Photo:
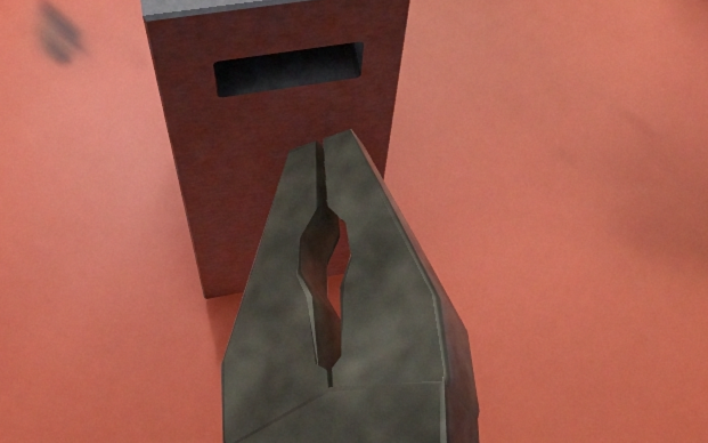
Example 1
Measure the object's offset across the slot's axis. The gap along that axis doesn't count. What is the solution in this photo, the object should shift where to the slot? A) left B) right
A

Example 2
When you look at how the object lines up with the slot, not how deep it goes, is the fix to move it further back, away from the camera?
Yes

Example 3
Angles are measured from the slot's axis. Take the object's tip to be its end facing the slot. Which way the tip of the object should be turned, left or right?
It should be turned to the left.

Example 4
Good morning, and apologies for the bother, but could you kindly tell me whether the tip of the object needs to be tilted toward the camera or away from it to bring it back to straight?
Toward

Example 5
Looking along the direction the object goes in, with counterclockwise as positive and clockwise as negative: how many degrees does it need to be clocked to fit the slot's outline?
-24°

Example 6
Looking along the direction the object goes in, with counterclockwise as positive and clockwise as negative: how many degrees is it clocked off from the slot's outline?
24°
